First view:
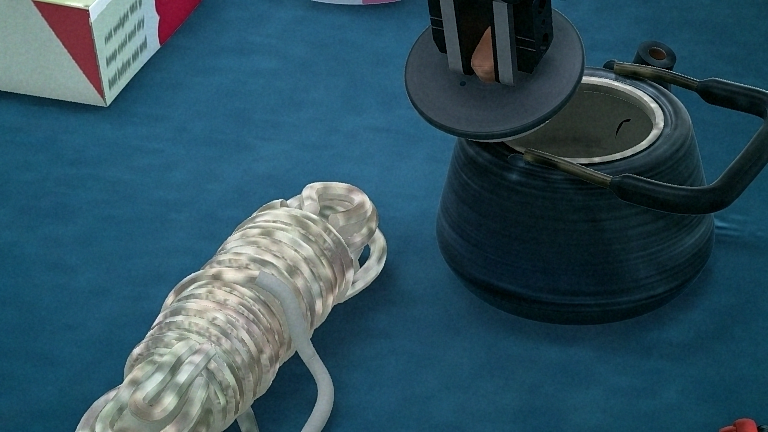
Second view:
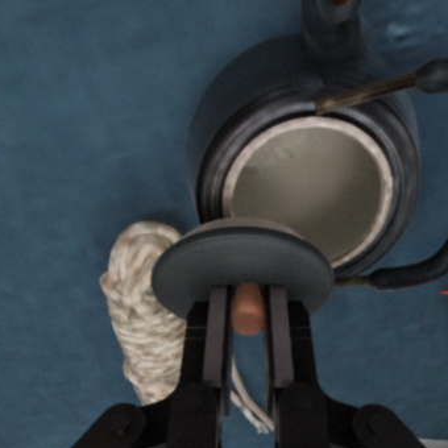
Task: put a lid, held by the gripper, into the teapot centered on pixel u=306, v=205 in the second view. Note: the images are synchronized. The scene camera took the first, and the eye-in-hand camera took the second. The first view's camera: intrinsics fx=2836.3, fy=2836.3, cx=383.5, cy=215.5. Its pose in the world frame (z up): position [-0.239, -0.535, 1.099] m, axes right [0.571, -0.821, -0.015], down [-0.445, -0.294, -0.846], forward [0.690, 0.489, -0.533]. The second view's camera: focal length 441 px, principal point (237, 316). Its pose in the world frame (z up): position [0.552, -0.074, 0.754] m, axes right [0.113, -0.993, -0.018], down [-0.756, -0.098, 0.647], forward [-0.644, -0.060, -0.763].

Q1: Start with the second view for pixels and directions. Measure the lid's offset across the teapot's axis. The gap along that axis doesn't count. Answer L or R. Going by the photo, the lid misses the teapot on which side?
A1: L
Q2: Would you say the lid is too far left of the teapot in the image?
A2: Yes
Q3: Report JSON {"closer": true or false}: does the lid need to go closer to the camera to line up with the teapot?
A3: {"closer": true}
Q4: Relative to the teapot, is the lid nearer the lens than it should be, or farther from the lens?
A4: Farther
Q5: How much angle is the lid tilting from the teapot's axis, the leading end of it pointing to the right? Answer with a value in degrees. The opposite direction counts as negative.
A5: 3
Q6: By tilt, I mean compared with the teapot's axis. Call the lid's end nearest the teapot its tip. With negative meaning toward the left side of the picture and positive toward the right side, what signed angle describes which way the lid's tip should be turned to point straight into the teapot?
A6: -3°
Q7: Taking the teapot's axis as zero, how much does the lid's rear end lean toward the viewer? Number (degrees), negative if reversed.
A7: -21
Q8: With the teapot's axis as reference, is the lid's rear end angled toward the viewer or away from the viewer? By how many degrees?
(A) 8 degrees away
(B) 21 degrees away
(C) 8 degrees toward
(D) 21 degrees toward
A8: B
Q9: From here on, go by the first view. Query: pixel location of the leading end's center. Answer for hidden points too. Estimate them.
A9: (499, 88)
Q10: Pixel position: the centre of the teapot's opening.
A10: (576, 117)
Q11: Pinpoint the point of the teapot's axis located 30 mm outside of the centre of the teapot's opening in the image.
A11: (578, 40)
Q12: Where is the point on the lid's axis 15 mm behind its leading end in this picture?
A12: (492, 59)
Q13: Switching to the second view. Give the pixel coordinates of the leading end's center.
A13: (242, 261)
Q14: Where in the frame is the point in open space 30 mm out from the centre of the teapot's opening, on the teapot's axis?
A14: (316, 251)
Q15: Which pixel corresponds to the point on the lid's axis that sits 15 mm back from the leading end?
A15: (242, 298)
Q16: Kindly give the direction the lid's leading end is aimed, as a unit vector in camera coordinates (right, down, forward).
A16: [0.01, -0.88, 0.47]
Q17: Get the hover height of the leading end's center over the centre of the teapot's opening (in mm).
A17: 14
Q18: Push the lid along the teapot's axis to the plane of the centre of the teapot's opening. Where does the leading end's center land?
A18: (242, 241)
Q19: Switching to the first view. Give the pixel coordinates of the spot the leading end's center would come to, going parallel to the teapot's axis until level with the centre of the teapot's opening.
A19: (499, 122)
